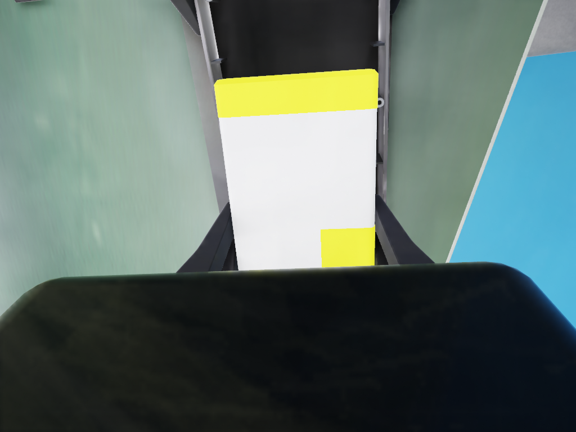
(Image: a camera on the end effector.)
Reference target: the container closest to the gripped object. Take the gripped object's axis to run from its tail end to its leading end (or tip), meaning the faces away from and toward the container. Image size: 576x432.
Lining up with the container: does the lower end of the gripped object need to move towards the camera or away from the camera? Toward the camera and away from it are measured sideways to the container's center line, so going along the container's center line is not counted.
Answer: Towards
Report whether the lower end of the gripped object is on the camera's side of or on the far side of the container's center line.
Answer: Far side
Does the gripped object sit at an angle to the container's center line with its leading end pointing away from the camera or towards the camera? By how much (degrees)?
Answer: Away, 6°
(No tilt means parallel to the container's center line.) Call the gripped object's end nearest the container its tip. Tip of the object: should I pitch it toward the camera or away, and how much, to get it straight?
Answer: Toward, 6°
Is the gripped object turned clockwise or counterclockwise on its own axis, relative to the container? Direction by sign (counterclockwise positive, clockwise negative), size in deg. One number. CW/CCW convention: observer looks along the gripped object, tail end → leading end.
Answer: -2
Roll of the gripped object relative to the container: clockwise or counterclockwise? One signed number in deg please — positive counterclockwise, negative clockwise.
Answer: -2
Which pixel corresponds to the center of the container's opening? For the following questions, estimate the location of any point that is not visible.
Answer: (305, 166)
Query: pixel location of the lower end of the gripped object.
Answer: (303, 203)
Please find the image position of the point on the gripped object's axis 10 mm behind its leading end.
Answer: (302, 212)
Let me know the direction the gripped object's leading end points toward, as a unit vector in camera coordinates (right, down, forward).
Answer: [0.07, -0.37, 0.93]
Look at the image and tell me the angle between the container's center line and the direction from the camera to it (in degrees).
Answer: 21°
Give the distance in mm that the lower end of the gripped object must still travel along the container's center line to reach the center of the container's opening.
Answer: 29.0 mm
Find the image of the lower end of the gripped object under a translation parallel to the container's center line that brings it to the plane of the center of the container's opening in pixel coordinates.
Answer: (305, 178)
